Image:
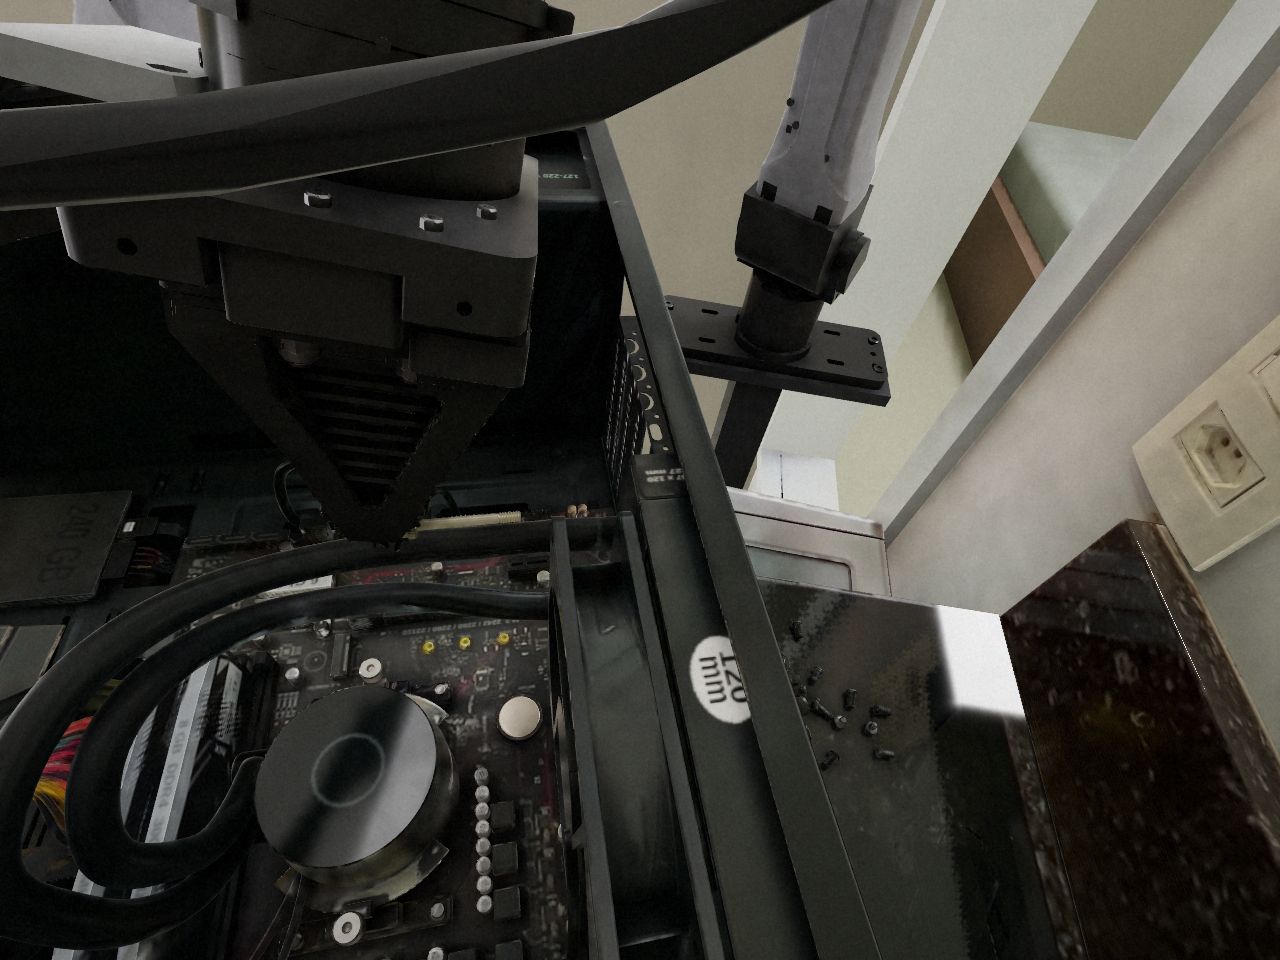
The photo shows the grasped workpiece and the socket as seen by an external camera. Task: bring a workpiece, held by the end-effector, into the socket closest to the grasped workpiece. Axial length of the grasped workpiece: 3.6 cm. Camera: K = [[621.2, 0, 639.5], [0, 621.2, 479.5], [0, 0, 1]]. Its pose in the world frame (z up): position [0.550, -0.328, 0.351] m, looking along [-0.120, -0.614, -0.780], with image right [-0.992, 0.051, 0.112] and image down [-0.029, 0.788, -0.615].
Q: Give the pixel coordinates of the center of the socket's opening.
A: [552, 541]

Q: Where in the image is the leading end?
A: [520, 516]

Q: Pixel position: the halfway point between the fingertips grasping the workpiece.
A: [376, 531]

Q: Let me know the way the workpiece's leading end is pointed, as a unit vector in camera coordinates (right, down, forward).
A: [0.98, -0.08, 0.20]

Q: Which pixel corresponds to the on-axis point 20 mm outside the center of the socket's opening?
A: [485, 548]

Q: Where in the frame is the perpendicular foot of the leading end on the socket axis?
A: [523, 544]

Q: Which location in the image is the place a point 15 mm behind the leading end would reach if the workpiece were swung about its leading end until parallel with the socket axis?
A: [469, 520]

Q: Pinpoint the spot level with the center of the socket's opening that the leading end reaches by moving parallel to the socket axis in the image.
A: [550, 513]

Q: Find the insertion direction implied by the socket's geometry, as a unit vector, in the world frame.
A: [-0.99, -0.13, 0.00]

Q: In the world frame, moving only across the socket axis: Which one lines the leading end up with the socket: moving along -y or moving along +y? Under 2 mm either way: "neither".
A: +y

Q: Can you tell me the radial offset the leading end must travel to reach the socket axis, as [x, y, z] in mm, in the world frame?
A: [-0.9, 6.8, -5.1]

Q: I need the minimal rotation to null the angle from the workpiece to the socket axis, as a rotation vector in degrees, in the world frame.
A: [0, 0, 0]

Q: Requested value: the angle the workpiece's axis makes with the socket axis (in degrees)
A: 0
